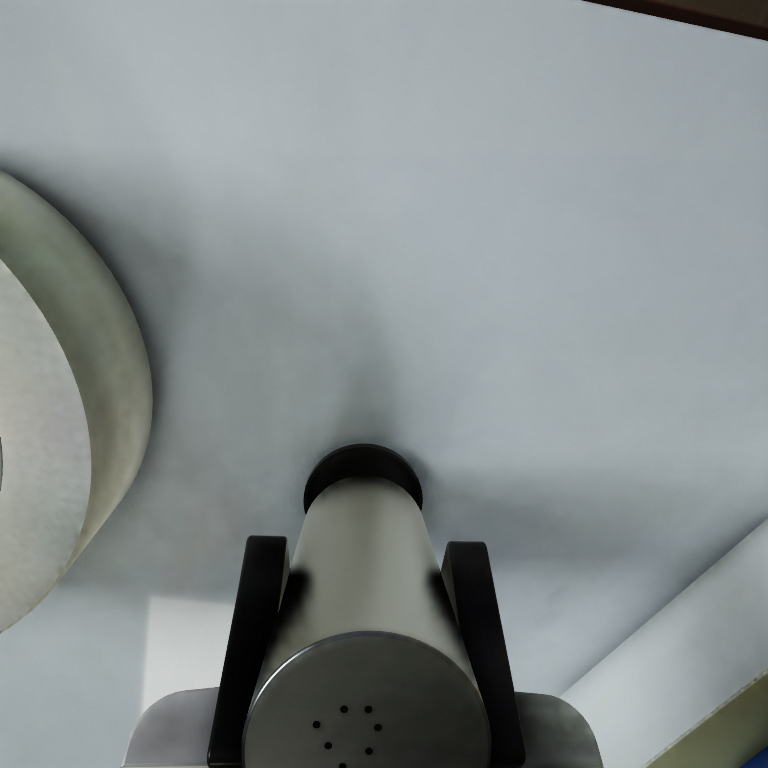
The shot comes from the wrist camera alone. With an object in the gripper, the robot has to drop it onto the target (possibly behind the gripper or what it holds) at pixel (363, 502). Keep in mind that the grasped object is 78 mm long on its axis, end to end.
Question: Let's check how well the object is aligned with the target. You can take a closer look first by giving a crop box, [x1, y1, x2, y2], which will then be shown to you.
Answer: [170, 298, 640, 768]
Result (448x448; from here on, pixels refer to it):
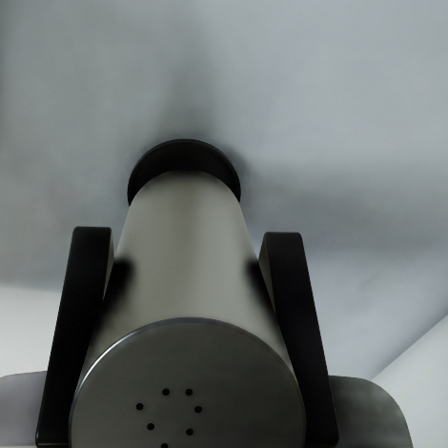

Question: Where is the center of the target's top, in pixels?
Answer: (184, 194)

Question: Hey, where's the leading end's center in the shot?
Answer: (184, 226)

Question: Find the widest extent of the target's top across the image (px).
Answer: 114

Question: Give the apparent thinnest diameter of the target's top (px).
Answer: 101

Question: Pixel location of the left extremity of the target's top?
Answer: (126, 195)

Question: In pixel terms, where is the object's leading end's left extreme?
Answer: (126, 227)

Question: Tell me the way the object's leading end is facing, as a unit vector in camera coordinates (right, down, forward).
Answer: [-0.04, -0.10, 0.99]

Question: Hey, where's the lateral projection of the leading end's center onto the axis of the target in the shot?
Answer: (184, 216)

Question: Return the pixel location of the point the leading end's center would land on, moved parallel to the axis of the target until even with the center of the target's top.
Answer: (184, 203)

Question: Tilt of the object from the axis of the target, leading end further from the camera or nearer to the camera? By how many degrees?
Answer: 12° further

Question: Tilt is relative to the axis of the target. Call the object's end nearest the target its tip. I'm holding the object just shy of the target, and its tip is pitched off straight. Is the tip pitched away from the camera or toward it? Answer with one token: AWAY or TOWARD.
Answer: AWAY

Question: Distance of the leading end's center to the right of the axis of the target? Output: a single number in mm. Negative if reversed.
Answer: +0.1

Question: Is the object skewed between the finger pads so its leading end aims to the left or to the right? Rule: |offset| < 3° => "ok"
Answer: ok

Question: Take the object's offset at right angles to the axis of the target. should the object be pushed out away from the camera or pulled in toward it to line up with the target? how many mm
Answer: pulled in toward the camera, 2.9 mm

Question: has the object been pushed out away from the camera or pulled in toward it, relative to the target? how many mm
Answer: pushed out away from the camera, 2.9 mm

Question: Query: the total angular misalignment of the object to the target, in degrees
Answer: 12
